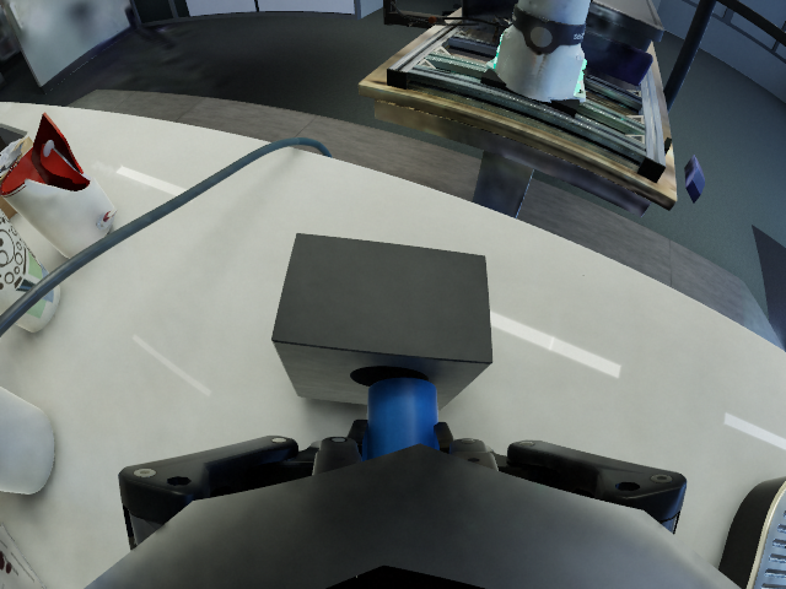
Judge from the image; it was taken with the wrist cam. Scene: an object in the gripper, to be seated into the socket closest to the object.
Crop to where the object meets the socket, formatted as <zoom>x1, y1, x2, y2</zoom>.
<zoom>290, 280, 500, 490</zoom>
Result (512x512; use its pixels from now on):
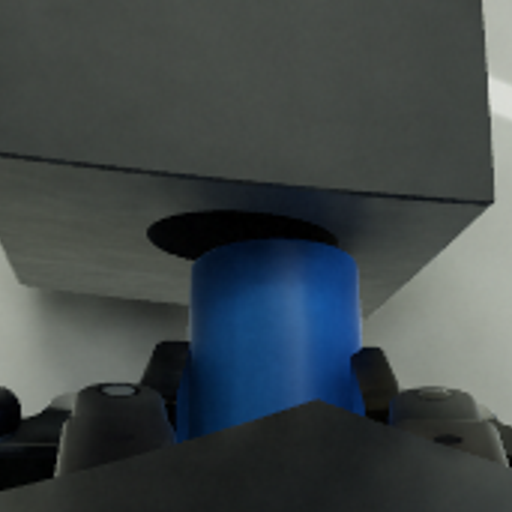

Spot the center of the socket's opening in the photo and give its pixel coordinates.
[242, 242]

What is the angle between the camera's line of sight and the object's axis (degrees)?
69°

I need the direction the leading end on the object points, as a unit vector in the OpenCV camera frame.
[0.00, -0.81, 0.59]

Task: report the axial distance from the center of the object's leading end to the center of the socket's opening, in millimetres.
4.5 mm

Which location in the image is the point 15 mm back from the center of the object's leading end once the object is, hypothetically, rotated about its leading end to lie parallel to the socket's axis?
[269, 346]

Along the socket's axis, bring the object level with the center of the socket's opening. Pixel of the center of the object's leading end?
[275, 246]

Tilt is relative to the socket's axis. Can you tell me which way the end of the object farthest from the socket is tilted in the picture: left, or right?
Right

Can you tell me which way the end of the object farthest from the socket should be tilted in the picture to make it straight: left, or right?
Left

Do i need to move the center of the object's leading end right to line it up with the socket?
no

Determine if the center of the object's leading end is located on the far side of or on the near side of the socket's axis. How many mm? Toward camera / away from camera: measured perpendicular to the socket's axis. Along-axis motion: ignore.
far side, 1.5 mm

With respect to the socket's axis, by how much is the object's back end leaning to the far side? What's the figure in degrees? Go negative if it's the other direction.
-6
